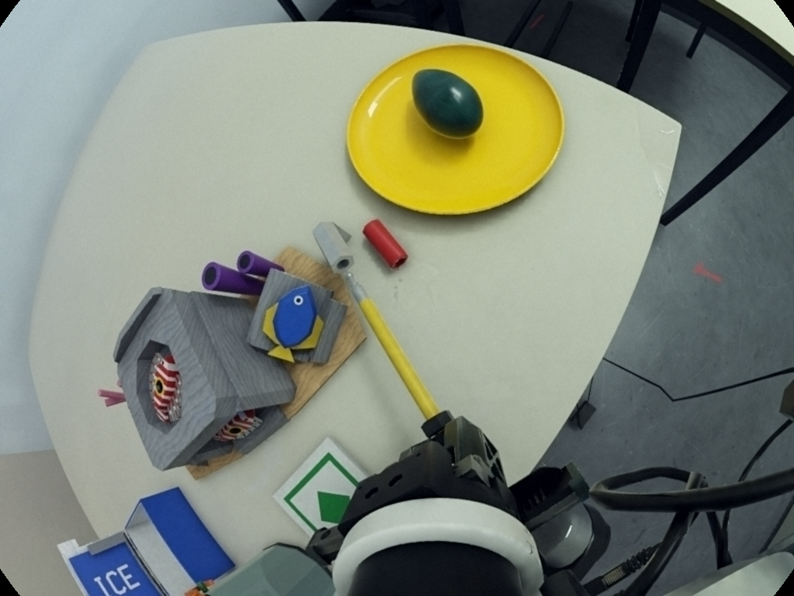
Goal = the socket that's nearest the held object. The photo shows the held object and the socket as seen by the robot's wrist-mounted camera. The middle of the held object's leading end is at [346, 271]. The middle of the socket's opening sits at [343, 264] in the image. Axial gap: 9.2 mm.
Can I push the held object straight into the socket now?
No. Shift the held object 2 mm to the far side. Then guide it straight in.

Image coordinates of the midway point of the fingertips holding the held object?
[445, 432]

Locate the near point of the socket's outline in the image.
[340, 260]

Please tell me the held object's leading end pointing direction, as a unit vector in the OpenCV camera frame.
[-0.49, -0.74, 0.46]

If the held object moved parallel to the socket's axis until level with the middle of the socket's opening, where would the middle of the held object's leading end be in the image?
[341, 263]

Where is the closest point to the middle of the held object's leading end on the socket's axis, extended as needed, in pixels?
[348, 272]

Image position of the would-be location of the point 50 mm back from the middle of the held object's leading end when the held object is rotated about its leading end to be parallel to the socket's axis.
[378, 325]
